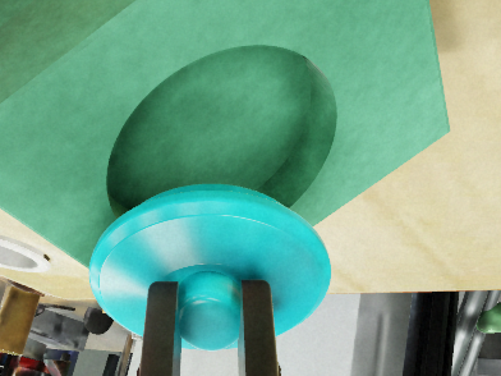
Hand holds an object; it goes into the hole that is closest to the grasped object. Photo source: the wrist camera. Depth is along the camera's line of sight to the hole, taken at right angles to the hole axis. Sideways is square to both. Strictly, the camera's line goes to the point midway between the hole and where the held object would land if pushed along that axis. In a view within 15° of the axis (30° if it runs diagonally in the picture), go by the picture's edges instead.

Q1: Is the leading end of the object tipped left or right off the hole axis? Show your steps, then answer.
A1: Leading end at [211, 253]
20 mm back along its center line: [210, 319]
If it were straight, that would be at [245, 314]
The difference has a component of 32.6 px left
At about 4.41 px/mm, that's 32.6 / 4.41 = 7.4 mm
Its tail end leans asin(7.4 / 20) = 22° that way, so its leading end points right
=> right

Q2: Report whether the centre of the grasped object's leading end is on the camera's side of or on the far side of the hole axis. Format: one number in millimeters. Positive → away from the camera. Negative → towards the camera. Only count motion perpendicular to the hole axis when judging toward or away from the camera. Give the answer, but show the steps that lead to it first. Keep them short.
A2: Leading end at [211, 253], hole at [228, 162]
Gap along the axis ≈ 10.1 mm
Pushed straight in, it lands at [196, 226]
Its miss has a component of 37.7 px away from the camera
Scale that way ≈ 2.72 px/mm
Offset = 37.7 / 2.72 = 13.9 mm
=> 13.9

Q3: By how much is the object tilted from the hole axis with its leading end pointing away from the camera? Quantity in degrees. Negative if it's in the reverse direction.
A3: 10

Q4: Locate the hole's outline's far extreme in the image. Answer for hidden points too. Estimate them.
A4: [264, 228]

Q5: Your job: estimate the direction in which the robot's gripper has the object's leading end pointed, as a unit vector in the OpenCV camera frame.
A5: [-0.01, -0.74, 0.68]

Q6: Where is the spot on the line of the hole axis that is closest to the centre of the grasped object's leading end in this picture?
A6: [246, 188]

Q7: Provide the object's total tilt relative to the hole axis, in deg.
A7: 24
